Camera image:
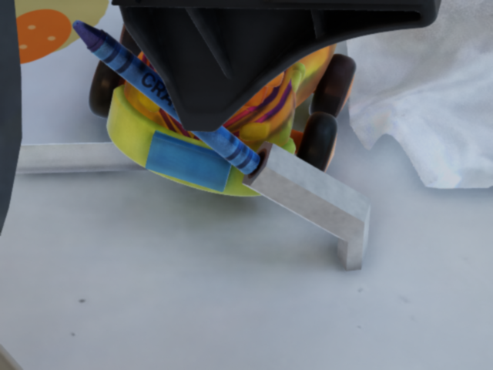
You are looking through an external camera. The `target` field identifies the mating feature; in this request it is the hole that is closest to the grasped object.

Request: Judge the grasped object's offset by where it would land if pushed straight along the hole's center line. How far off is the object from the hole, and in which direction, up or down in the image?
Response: 1.5 mm down

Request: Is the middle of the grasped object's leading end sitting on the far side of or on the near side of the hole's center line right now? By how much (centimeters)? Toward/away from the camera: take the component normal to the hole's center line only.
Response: Near side, 0.05 cm

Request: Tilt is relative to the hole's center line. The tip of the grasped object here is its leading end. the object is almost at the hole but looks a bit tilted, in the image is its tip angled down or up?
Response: its tip is angled down.

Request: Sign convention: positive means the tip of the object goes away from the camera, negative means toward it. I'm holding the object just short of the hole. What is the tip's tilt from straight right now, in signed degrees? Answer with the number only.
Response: 11

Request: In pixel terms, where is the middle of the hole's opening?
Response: x=257, y=163

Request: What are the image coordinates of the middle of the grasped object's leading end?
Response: x=252, y=165

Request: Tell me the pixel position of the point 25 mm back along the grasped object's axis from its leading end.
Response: x=204, y=126

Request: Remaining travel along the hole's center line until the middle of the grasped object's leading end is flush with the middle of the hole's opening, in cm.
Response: 0.16 cm

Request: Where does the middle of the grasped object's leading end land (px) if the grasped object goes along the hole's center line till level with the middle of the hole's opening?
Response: x=255, y=167
